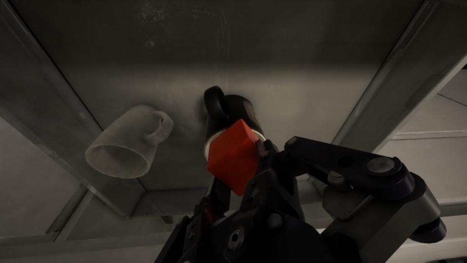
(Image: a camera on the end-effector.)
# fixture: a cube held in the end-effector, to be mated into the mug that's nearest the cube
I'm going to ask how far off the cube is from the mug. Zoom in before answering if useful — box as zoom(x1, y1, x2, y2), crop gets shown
zoom(150, 60, 310, 220)
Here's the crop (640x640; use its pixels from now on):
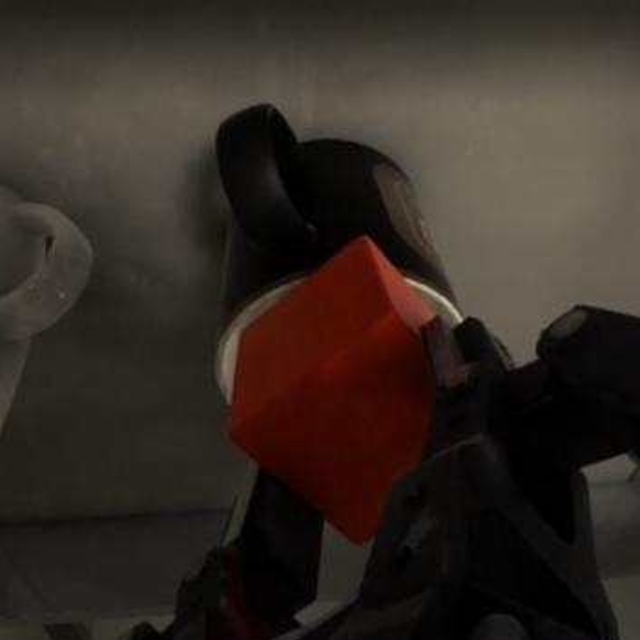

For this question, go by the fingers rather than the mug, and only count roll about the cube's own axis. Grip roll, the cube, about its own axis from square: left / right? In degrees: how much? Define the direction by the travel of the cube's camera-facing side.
1° right

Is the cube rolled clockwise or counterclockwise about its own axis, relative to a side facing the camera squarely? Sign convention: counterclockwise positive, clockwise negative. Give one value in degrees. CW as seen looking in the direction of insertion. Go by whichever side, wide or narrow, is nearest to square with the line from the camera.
27

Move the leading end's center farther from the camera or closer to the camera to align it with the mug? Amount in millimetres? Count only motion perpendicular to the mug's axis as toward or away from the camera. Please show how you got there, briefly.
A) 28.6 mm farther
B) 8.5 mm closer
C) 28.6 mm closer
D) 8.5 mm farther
Leading end at (351, 337), mug at (343, 368)
Gap along the axis ≈ 12.7 mm
Pushed straight in, it lands at (347, 309)
Its miss has a component of 58.1 px closer to the camera
Scale that way ≈ 2.03 px/mm
Offset = 58.1 / 2.03 = 28.6 mm
So: A

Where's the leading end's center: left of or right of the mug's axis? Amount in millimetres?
3.9 mm right

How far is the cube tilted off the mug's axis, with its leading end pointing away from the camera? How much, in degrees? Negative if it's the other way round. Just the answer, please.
16

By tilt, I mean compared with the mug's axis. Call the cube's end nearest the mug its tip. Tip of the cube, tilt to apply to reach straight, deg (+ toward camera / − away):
16°
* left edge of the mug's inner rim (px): (224, 385)
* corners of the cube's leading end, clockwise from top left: (237, 331), (363, 231), (460, 343), (341, 429)
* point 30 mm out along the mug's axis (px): (353, 440)
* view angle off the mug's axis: 49°
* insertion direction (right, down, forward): [-0.09, -0.65, 0.75]
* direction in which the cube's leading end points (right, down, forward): [-0.09, -0.42, 0.90]
